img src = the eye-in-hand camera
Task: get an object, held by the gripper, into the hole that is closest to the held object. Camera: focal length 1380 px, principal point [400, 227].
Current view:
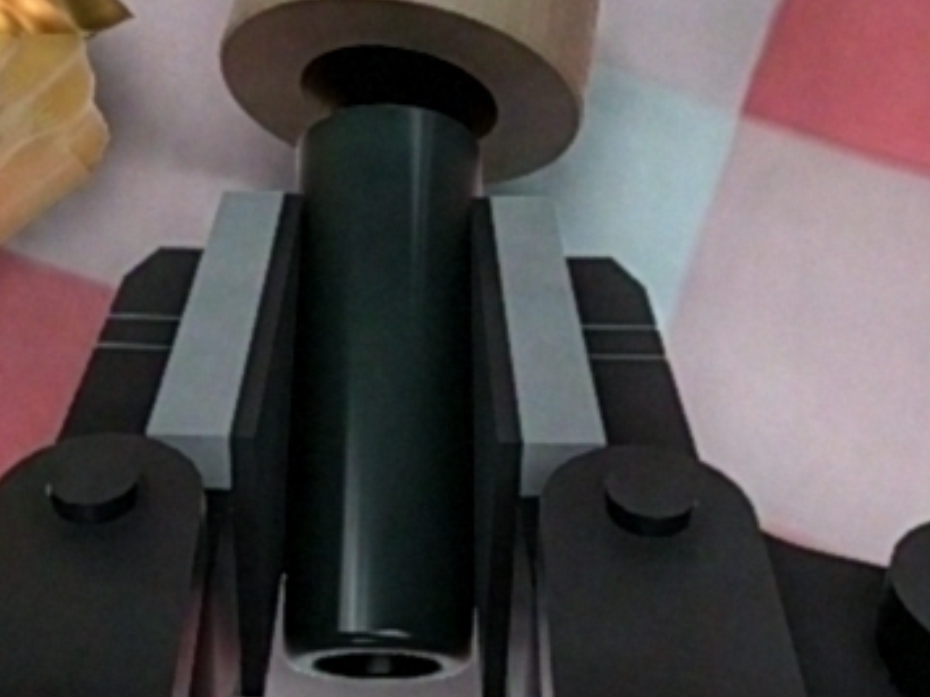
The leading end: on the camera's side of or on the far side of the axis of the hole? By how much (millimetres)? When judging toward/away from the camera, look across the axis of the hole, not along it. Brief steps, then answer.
Leading end at [388, 152], hole at [398, 101]
Gap along the axis ≈ 5.1 mm
Pushed straight in, it lands at [399, 102]
Its miss has a component of 1.1 px away from the camera
Scale that way ≈ 5.51 px/mm
Offset = 1.1 / 5.51 = 0.2 mm
Answer: Far side, 0.2 mm

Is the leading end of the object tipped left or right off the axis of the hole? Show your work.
Leading end at [388, 152]
30 mm back along its center line: [381, 483]
If it were straight, that would be at [320, 484]
The difference has a component of 59.0 px right
At about 12.8 px/mm, that's 59.0 / 12.8 = 4.6 mm
Its rear end leans asin(4.6 / 30) = 9° that way, so its leading end points left
Answer: Left

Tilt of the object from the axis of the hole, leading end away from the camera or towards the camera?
Away

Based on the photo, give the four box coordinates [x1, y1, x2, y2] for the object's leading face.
[296, 100, 481, 197]

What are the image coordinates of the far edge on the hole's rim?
[389, 146]

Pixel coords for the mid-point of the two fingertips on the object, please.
[383, 333]

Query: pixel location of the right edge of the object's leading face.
[480, 158]

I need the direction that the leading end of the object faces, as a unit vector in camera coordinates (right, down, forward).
[0.02, -0.88, 0.48]

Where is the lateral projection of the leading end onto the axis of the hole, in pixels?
[388, 150]
